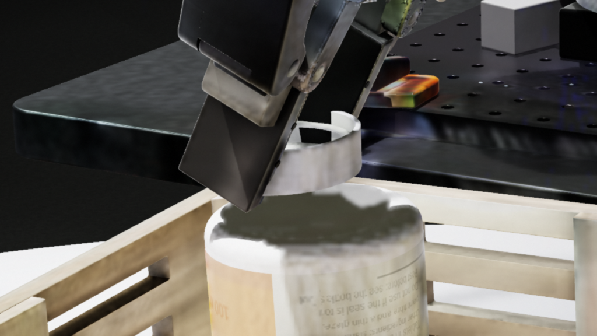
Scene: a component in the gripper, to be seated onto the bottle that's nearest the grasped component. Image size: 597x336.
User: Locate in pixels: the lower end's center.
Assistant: (283, 172)

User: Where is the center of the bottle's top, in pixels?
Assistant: (312, 211)

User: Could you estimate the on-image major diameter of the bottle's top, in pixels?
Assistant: 205 px

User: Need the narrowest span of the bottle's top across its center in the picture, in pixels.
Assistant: 64 px

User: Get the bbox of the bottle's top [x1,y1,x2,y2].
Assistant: [209, 180, 414, 244]

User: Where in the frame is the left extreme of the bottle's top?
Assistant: (209, 218)

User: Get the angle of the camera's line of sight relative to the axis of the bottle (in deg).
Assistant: 72°

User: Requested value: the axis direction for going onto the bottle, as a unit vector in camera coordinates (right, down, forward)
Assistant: [0.06, 0.95, 0.29]

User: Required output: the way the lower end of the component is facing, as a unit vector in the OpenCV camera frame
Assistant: [0.07, 0.95, 0.29]

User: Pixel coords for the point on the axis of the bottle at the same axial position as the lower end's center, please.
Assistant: (309, 172)

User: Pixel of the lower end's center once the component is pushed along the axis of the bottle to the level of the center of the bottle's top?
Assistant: (286, 211)

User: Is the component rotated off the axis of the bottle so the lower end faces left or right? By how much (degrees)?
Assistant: 0°

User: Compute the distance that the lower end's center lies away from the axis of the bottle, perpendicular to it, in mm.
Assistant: 6.7 mm
